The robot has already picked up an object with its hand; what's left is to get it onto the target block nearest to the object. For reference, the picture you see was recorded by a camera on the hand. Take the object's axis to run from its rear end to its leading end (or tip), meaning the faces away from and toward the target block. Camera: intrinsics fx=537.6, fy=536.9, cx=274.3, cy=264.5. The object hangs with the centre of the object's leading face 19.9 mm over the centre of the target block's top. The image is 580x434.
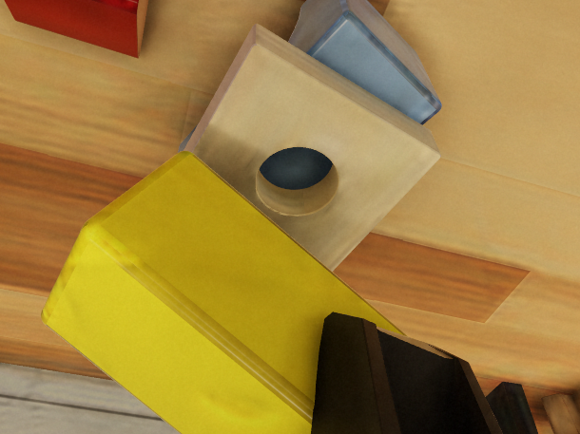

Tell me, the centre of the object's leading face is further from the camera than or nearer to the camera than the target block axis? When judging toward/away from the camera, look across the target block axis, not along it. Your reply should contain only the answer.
further
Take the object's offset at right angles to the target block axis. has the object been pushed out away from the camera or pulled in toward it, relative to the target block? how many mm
pushed out away from the camera, 12 mm
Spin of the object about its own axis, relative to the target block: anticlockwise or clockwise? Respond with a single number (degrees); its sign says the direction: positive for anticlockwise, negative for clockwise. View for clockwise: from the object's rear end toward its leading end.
-1
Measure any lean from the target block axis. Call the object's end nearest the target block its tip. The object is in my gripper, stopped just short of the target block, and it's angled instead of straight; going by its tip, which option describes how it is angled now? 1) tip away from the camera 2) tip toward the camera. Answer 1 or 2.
1
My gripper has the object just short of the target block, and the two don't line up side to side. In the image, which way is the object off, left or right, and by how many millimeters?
Left, 5 mm
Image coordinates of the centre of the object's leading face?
(275,292)
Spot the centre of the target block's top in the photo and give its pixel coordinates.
(295,184)
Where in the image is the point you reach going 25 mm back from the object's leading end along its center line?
(216,381)
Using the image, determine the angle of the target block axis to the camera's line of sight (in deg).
35°
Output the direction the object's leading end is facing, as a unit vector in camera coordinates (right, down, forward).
[0.39, -0.54, 0.75]
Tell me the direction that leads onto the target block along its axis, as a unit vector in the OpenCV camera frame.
[-0.01, -0.69, 0.72]
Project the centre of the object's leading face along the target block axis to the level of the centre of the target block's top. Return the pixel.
(274,228)
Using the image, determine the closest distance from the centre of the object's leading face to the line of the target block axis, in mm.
13 mm
